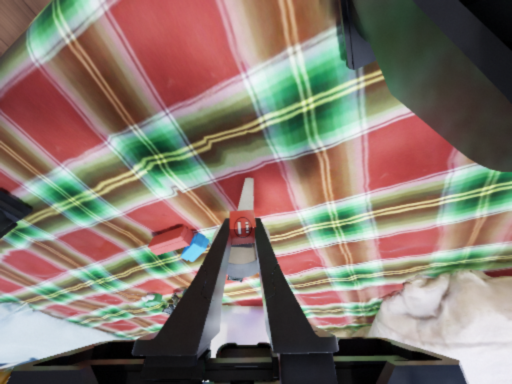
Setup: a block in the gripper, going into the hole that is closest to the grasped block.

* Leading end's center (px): [243, 234]
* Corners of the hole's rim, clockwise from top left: [231, 228], [253, 228], [252, 247], [227, 246]
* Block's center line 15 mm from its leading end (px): [242, 220]
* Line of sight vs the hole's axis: 37°
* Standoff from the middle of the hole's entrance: 6 mm
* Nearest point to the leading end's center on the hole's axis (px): [240, 232]
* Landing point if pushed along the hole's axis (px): [243, 239]
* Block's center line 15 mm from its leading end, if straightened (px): [242, 221]
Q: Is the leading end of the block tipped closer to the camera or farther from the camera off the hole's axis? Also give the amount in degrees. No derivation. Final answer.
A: Closer, 1°
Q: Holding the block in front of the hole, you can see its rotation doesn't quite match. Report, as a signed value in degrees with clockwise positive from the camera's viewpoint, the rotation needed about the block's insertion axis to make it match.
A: +9 degrees
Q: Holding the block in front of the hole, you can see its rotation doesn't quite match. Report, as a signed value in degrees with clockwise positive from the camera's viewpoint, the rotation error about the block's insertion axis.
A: -9 degrees
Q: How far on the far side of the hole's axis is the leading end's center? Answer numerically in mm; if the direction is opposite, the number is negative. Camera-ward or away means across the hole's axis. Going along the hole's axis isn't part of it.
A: -2
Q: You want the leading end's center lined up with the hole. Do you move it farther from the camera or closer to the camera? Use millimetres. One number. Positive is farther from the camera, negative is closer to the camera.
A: 2
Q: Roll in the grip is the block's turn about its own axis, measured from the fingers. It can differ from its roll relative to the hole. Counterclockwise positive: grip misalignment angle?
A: +6°
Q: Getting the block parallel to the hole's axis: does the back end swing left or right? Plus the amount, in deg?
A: Left, 1°
